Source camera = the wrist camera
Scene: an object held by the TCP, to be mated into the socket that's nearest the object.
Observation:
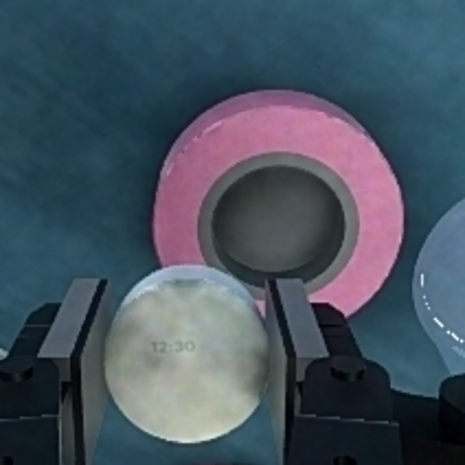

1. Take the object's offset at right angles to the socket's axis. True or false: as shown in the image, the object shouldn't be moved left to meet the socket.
True

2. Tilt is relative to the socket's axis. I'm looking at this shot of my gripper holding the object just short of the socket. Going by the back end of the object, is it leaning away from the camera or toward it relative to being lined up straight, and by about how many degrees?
Toward the camera, 16°

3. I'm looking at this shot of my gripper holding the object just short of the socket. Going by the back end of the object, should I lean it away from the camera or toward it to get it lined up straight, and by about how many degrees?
Away from the camera, 16°

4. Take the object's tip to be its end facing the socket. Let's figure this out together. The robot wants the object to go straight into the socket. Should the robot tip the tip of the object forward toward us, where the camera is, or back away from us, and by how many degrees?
Forward toward us, 16 degrees.

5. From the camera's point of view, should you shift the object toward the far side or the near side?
The near side

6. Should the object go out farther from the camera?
No
